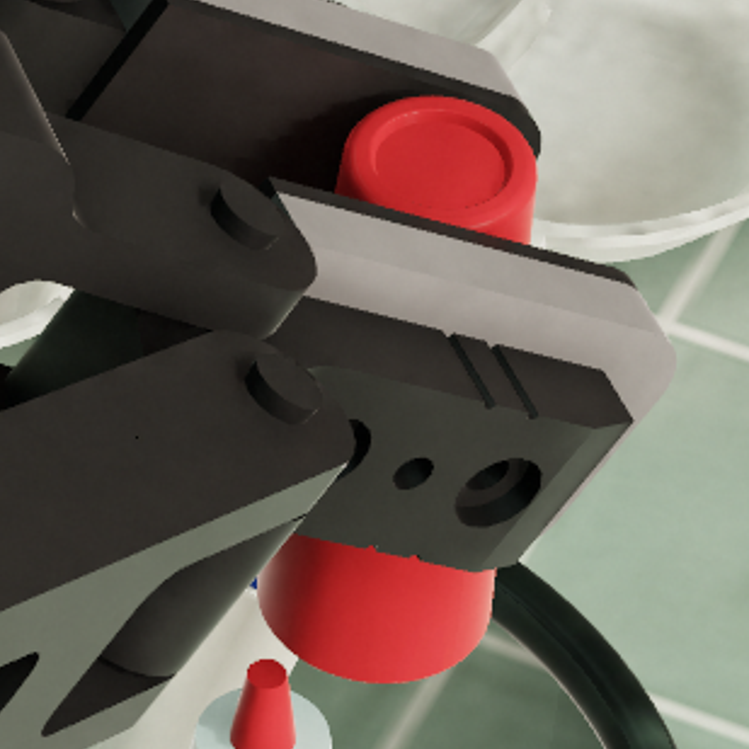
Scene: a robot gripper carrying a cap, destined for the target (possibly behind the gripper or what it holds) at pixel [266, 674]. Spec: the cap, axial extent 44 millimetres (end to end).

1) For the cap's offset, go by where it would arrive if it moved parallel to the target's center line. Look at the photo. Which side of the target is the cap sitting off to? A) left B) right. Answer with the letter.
B
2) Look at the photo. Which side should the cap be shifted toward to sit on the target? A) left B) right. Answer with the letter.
A
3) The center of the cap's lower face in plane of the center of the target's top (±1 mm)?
no
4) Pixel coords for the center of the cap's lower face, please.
[373, 597]
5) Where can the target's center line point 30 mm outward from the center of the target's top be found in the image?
[286, 389]
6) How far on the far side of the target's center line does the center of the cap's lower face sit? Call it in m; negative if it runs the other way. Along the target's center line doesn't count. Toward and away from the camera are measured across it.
0.0037
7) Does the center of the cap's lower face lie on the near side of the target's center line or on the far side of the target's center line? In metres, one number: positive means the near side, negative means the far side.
-0.0037
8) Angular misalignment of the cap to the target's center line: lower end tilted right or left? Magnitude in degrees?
left, 3°
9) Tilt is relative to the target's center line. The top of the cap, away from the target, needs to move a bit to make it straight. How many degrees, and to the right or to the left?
3° to the left
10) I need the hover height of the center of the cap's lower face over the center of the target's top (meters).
0.0051 m
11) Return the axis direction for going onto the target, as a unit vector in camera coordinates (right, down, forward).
[-0.03, 0.66, 0.75]
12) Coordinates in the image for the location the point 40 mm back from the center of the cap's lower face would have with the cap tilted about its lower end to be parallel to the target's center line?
[406, 207]
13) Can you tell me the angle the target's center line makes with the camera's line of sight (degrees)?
42°
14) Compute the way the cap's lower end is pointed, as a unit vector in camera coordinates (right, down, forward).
[-0.07, 0.67, 0.74]
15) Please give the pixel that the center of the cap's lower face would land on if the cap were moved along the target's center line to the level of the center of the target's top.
[369, 644]
